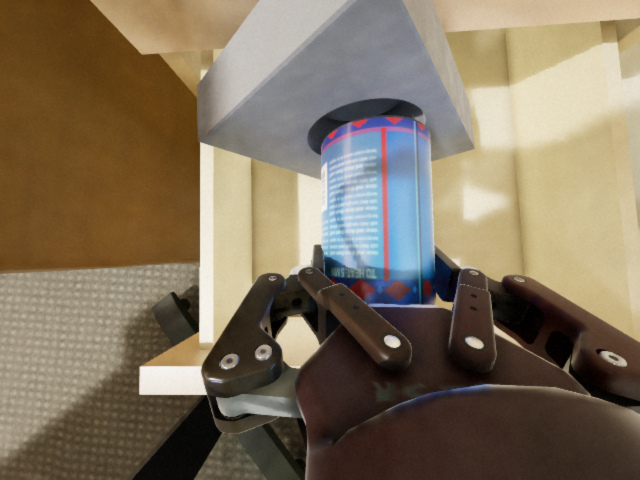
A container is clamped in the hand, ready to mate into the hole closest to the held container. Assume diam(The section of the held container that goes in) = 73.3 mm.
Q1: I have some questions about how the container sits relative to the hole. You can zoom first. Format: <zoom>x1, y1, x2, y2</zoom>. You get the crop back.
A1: <zoom>190, 10, 550, 370</zoom>
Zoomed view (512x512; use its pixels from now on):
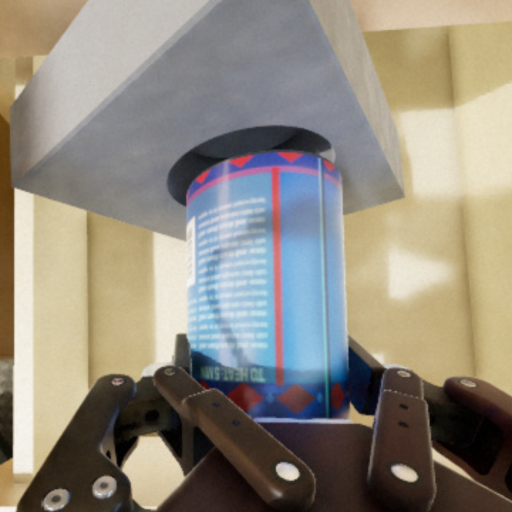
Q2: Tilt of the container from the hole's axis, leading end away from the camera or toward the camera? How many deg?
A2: away, 1 degree
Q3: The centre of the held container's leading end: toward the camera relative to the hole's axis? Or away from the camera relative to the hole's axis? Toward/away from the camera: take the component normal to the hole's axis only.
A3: away
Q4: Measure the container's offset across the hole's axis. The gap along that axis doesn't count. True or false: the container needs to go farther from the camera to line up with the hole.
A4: False
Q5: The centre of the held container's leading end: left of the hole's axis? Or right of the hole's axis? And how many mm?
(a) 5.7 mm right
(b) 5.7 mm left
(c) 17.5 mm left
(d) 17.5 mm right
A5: a
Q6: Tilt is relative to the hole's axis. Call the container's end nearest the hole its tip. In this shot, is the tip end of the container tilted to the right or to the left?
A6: It's tilted to the right.
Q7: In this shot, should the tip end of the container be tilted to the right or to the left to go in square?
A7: It should be tilted to the left.
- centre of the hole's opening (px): x=246, y=180
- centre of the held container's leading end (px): x=260, y=193
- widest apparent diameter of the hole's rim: 171 px
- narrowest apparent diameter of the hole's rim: 83 px
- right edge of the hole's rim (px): x=333, y=165
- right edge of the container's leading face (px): x=339, y=184
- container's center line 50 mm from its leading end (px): x=261, y=292
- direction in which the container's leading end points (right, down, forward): [0.00, -1.00, 0.07]
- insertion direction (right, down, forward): [-0.06, -1.00, 0.06]
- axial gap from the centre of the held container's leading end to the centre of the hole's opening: 2.6 mm
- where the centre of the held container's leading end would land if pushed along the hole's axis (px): x=259, y=188
